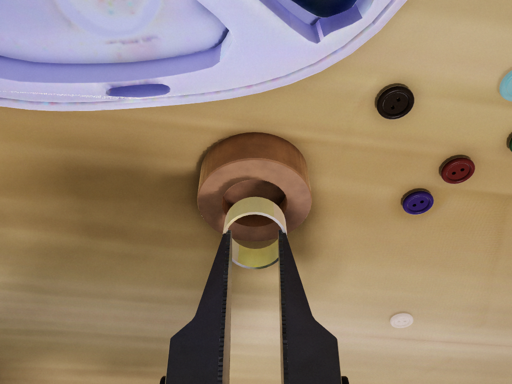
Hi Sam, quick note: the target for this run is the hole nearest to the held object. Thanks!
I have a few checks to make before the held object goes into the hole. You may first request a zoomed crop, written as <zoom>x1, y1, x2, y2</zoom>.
<zoom>210, 140, 330, 260</zoom>
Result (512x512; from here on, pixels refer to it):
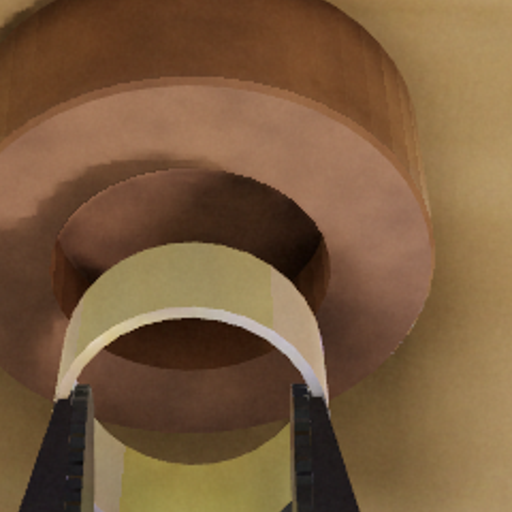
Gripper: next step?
Swing the held object's back end 19 degrees away from the camera, pivoting on its leading end. Then slide it straight in.
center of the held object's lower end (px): [193, 361]
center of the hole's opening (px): [190, 274]
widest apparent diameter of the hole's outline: 280 px
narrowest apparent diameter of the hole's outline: 201 px
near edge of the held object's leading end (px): [193, 242]
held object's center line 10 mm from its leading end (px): [191, 426]
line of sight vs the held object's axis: 27 degrees
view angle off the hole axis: 44 degrees
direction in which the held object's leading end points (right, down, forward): [0.01, -0.39, 0.92]
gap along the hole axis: 9.9 mm
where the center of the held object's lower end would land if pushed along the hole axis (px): [192, 270]
